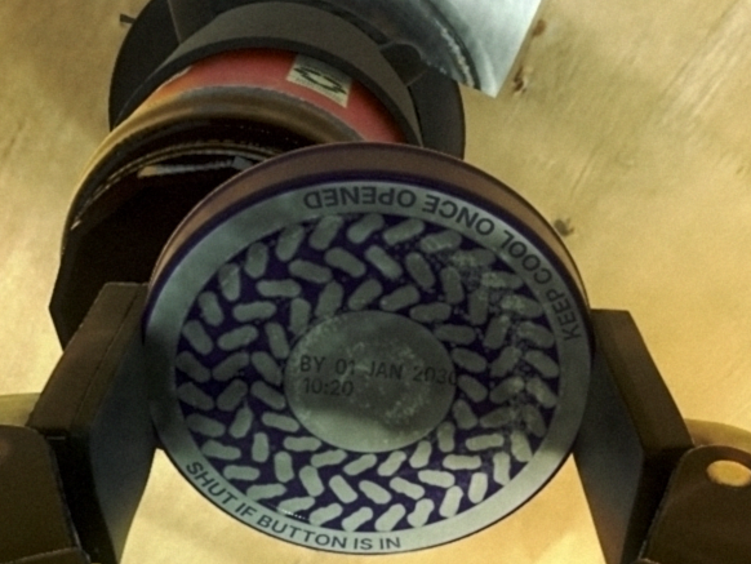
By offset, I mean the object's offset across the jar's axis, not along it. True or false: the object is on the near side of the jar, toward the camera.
True
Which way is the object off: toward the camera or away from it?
Toward the camera, 15.4 mm.
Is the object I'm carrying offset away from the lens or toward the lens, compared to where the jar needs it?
It's offset toward the lens.
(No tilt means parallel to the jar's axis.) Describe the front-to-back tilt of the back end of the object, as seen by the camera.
Leaning away from the camera
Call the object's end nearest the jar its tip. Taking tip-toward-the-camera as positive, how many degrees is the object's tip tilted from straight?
4.6 degrees
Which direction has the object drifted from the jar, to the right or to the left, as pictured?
It has drifted to the right.
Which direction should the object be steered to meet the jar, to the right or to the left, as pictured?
It should be steered to the left.
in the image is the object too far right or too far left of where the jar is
too far right
